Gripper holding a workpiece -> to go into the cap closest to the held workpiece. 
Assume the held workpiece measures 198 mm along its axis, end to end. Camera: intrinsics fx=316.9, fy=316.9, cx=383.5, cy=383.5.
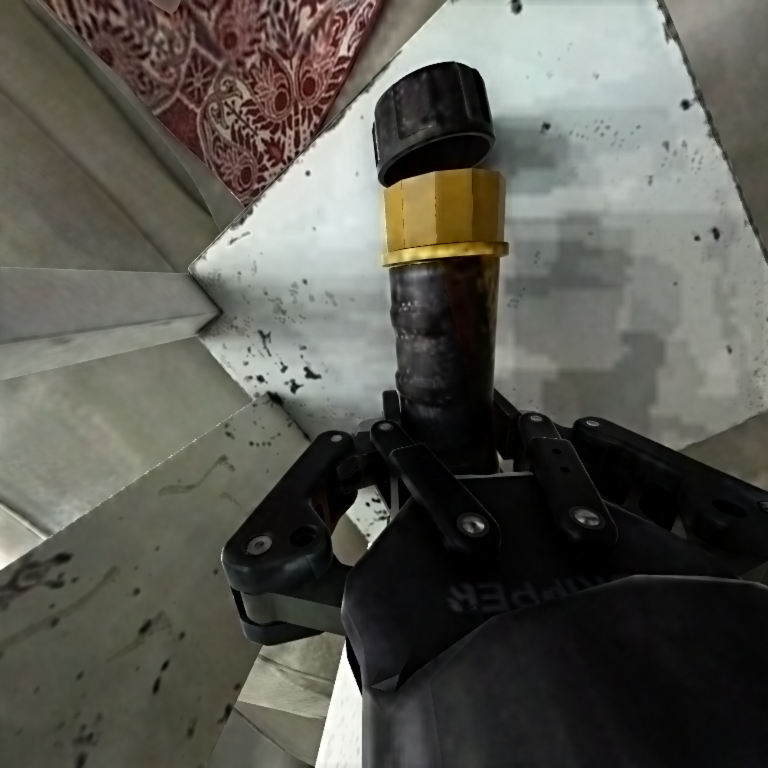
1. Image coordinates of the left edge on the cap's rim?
(384, 182)
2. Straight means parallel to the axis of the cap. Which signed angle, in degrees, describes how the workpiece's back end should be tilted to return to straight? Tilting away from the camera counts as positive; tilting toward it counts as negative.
-2.3°
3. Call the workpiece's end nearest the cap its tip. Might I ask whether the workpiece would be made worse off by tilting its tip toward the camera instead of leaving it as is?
Yes
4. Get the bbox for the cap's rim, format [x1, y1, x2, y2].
[383, 134, 490, 188]
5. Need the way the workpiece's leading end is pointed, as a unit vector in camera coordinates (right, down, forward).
[-0.08, -0.95, -0.30]
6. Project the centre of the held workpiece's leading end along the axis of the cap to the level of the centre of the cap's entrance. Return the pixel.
(433, 138)
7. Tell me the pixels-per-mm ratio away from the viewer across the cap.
0.8
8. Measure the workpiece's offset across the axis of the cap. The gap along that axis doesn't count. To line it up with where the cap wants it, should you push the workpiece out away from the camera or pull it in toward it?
Push out
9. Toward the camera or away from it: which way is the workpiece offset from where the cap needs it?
Toward
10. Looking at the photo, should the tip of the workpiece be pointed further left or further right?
It should be pointed further left.
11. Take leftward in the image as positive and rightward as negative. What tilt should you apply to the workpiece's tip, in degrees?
8.9°
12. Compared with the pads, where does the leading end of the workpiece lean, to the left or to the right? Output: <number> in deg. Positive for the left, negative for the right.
2.2
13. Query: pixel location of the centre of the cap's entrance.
(434, 165)
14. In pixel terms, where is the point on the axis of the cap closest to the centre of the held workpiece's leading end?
(441, 207)
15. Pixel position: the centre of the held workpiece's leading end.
(441, 189)
